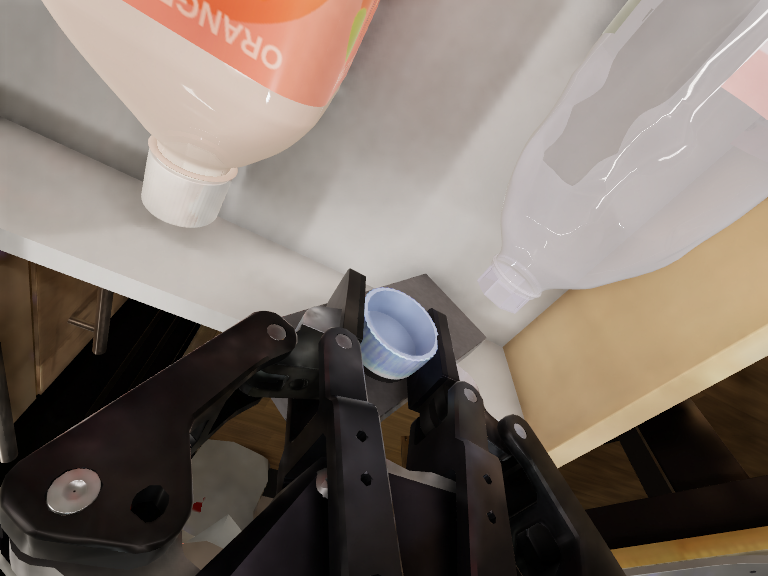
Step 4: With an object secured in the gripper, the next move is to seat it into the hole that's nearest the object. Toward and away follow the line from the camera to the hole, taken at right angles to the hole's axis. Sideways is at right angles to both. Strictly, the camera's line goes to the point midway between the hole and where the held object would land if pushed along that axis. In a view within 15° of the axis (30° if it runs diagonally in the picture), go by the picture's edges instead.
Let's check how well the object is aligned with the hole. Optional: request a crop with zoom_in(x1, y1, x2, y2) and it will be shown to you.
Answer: zoom_in(230, 280, 450, 500)
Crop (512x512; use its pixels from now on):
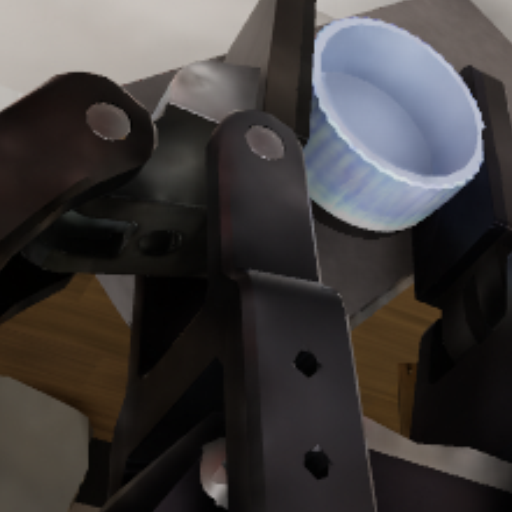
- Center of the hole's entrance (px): [343, 158]

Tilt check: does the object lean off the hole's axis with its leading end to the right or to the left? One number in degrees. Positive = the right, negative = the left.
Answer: -2

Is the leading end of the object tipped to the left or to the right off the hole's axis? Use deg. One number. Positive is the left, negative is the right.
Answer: +2

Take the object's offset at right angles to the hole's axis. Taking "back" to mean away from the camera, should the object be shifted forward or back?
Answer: back

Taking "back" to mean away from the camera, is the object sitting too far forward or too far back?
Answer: too far forward
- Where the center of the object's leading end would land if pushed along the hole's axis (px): [310, 200]
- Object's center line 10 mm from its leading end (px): [386, 111]
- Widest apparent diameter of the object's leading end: 198 px
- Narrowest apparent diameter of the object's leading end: 131 px
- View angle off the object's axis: 48°
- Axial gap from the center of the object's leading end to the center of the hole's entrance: 16 mm
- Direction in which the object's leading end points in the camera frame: [-0.51, 0.64, 0.58]
